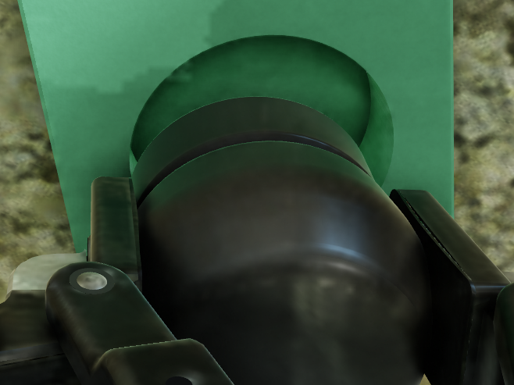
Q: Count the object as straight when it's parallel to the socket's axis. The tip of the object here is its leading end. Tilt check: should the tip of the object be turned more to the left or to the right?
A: left
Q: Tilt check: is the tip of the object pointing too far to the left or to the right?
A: right
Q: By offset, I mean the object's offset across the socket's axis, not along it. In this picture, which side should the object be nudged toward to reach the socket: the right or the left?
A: It should be nudged toward the right.
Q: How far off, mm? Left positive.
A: 5 mm
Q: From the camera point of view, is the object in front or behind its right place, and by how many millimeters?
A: Behind, 3 mm
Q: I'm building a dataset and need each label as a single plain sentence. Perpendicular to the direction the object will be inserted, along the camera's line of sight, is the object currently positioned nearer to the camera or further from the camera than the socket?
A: It is positioned further from the camera.
